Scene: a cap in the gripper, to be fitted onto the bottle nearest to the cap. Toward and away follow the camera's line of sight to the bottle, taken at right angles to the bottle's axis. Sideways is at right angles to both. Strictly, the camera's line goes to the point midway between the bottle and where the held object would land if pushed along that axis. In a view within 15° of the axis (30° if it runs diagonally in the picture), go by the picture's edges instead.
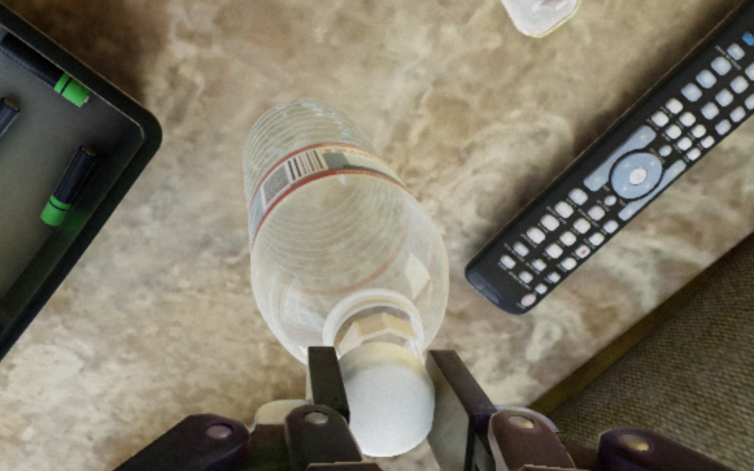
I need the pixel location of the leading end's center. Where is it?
(377, 391)
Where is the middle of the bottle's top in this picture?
(384, 363)
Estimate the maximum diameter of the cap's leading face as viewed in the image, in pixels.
105 px
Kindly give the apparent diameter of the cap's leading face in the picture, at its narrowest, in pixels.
97 px
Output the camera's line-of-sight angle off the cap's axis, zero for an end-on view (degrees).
25°
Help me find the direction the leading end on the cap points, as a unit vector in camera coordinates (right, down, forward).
[-0.01, -0.20, 0.98]
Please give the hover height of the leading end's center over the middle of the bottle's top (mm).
5.7 mm
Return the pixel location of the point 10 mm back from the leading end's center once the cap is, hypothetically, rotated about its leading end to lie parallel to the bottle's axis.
(386, 416)
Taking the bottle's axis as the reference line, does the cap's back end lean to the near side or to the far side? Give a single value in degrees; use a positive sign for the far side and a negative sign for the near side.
-14
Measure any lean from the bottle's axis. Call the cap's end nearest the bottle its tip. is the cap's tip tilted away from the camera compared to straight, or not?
yes
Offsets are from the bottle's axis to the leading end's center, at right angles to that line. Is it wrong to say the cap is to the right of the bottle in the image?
Yes
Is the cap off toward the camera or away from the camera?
away from the camera
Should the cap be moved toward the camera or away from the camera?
toward the camera
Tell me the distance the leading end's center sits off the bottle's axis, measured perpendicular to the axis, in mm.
5.4 mm
